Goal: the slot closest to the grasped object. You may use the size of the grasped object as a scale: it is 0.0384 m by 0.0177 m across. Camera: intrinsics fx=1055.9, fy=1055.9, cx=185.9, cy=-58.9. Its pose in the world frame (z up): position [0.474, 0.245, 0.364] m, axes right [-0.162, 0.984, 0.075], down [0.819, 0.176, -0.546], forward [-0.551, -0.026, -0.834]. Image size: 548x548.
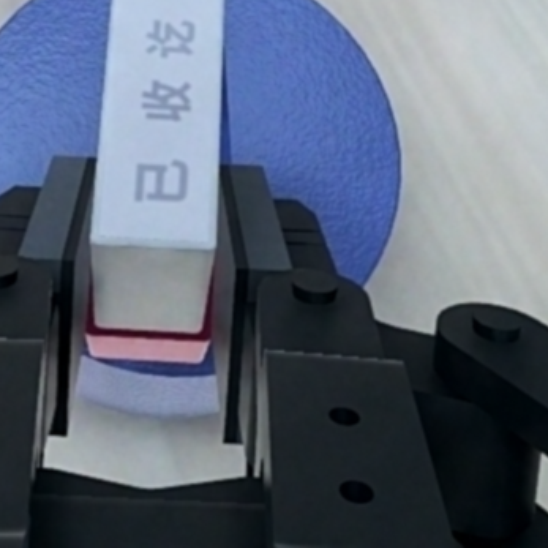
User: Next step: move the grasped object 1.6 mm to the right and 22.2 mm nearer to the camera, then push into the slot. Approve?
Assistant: Not yet. That move goes the wrong way. Swing the grasped object's back end 4° further from the camera, pivoting on its lower end. Roll it 5° anticlockwise, as seen from its back end. Shift the grasped object 1.6 mm to the right and 22.2 mm further from the camera. Then guide it straight in.
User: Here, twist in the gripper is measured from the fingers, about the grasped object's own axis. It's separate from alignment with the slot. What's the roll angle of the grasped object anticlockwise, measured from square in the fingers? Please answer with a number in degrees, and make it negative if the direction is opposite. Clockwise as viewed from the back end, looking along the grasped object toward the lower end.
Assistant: -1
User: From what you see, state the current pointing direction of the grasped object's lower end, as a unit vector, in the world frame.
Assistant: [-0.08, 0.02, -1.00]
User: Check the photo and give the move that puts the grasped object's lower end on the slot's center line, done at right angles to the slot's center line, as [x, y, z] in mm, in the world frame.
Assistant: [-22.2, 1.5, 0.0]
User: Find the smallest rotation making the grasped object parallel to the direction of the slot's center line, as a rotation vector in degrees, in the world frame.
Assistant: [-1, -5, 0]
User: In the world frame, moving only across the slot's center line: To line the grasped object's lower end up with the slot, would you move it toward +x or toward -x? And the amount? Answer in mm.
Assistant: -x, 22.2 mm
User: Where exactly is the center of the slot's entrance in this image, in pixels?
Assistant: (180, 138)
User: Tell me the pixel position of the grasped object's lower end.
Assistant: (153, 236)
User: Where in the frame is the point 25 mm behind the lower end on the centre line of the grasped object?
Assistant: (156, 194)
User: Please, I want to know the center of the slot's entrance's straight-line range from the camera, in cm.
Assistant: 19.9 cm
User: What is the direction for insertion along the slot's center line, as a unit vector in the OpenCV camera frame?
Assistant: [-0.08, 0.55, 0.83]
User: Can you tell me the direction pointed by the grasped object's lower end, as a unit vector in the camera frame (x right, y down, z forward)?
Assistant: [-0.04, 0.48, 0.87]
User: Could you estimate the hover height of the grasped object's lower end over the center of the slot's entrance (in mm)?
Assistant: 10.4 mm
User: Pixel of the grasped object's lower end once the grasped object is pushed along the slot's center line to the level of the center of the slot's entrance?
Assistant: (150, 255)
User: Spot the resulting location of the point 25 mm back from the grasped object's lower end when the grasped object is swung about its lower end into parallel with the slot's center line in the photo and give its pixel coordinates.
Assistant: (162, 182)
